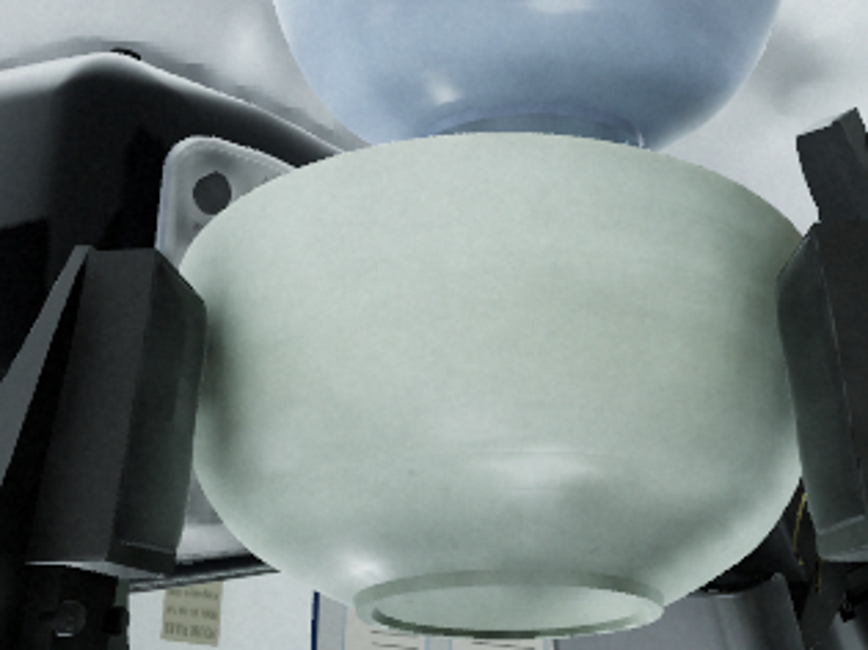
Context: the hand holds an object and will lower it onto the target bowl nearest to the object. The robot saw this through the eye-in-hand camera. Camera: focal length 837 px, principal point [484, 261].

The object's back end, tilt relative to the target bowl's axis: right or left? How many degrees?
0.9° right
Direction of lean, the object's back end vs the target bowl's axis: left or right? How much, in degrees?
0.9° right
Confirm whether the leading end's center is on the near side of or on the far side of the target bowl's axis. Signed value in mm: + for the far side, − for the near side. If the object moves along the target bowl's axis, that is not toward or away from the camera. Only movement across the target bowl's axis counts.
-14.4
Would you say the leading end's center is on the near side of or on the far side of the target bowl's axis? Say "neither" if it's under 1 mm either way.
near side
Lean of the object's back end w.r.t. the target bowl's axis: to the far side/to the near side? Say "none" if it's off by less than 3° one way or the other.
near side
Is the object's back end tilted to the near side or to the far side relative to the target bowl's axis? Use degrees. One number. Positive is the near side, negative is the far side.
19.3
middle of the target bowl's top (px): [528, 157]
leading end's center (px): [498, 333]
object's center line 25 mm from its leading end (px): [500, 445]
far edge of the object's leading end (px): [505, 442]
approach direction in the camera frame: [0.00, -0.97, 0.23]
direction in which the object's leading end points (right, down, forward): [-0.01, -0.84, 0.54]
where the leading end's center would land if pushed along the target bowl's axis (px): [497, 135]
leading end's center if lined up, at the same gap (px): [531, 341]
